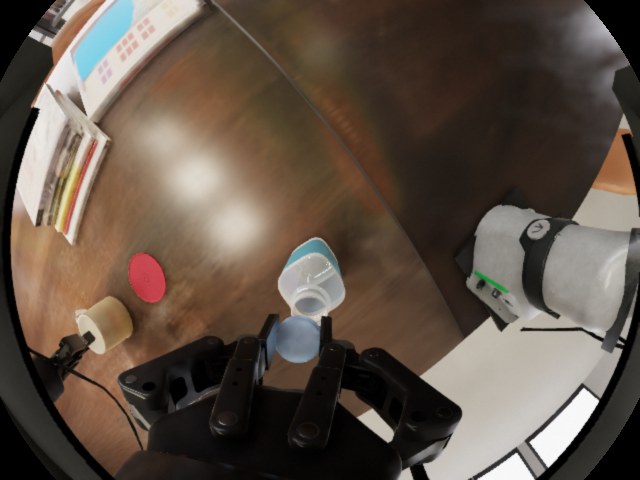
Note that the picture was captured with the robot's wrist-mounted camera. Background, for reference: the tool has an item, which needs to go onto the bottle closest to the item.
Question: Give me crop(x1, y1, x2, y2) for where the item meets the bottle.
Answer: crop(250, 260, 360, 370)
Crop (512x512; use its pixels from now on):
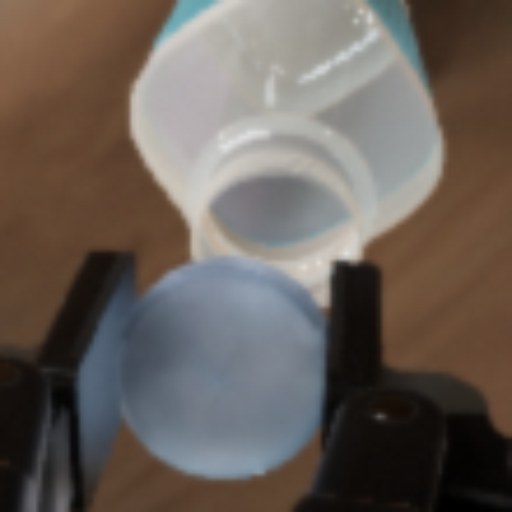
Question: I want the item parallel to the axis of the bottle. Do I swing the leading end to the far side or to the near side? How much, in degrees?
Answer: Near side, 22 degrees
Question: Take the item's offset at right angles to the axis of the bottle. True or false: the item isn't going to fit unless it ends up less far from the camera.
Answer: True
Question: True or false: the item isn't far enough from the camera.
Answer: False
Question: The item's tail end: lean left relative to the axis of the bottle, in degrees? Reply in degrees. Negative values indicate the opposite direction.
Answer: 3
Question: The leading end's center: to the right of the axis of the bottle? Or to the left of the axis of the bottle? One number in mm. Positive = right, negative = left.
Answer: -5
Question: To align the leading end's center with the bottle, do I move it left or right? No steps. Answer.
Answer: Right
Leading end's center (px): x=230, y=357
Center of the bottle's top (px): x=276, y=247
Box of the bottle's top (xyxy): [190, 168, 362, 321]
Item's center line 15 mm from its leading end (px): x=221, y=375
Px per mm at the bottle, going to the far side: 5.7
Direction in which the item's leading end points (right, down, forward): [0.00, 0.22, 0.97]
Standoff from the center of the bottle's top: 14 mm
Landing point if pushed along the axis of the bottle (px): x=236, y=312
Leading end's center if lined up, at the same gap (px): x=272, y=289
